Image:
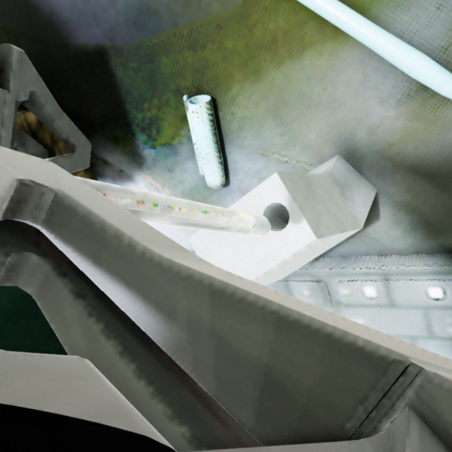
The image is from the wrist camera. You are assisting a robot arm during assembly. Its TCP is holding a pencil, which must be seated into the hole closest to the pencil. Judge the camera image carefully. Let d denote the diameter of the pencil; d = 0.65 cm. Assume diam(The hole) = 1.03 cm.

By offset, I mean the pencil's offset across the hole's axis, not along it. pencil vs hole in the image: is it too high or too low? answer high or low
low

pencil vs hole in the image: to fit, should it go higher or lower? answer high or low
high

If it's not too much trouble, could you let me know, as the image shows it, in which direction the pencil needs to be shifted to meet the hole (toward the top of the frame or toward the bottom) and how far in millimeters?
Toward the top of the frame, 2.8 mm

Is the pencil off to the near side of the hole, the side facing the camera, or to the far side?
near

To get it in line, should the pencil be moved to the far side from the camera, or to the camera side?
To the far side from the camera, 8.3 mm.

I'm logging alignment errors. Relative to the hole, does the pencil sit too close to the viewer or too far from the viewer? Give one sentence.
It sits too close to the viewer.

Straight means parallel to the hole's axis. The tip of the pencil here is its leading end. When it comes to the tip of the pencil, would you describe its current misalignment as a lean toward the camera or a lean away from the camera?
Away

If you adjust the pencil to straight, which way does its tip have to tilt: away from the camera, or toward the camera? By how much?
Toward the camera, 3 degrees

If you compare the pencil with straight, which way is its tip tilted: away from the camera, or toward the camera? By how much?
Away from the camera, 3 degrees

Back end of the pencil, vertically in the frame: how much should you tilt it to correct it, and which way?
8°, down

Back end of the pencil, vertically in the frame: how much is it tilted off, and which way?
8°, up
